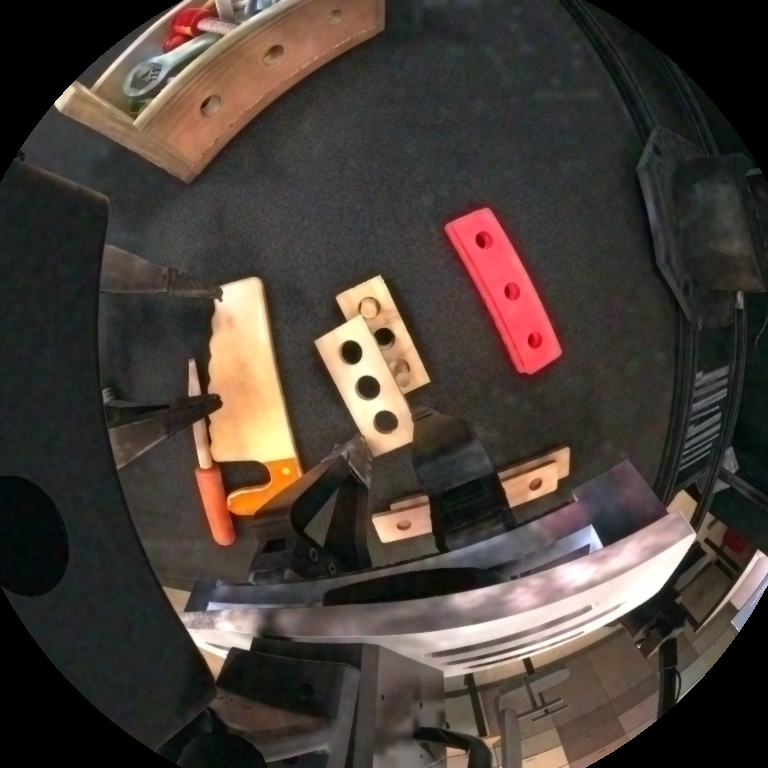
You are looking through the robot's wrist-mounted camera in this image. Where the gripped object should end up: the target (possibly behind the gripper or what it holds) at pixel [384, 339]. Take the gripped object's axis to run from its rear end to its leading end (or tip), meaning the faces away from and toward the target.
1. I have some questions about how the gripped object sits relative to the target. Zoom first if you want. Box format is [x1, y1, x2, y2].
[200, 210, 530, 540]
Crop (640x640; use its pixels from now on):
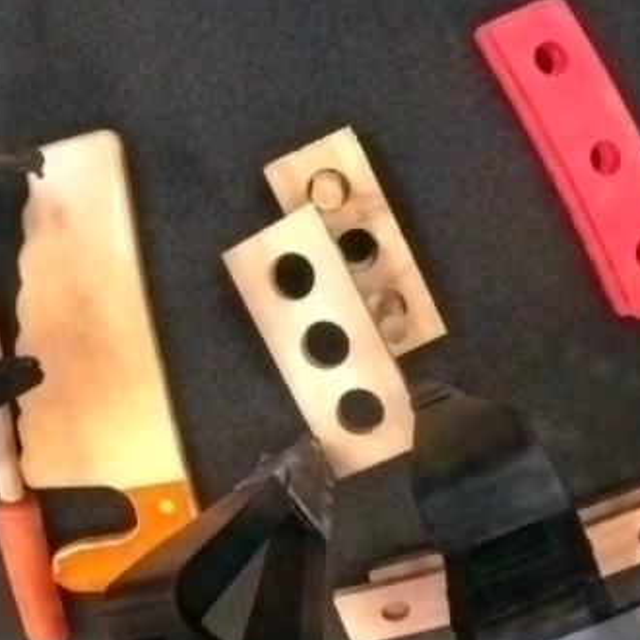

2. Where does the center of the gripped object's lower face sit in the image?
[329, 343]

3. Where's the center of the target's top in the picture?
[357, 251]

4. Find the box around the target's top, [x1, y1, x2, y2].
[260, 124, 448, 372]

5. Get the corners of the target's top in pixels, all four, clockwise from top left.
[260, 168], [350, 124], [448, 332], [362, 372]

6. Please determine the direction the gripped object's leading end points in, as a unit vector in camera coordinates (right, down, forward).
[0.18, -0.19, 0.97]

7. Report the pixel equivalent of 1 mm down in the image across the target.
3.3

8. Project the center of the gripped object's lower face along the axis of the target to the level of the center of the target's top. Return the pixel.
[330, 325]

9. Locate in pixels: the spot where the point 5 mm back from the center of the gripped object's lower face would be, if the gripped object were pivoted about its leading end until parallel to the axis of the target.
[329, 348]

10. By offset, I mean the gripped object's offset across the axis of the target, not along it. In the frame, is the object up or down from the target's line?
It's down from the line in the frame.

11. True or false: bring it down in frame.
False

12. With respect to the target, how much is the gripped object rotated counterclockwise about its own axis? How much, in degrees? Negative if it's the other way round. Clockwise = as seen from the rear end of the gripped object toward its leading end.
2

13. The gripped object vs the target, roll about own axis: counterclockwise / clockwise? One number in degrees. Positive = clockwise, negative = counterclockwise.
-2

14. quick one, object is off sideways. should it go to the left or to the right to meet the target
to the right

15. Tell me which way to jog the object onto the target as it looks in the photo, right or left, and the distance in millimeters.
Right, 8 millimeters

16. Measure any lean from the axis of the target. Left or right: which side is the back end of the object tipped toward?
Left

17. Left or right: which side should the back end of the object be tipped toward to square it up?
Right
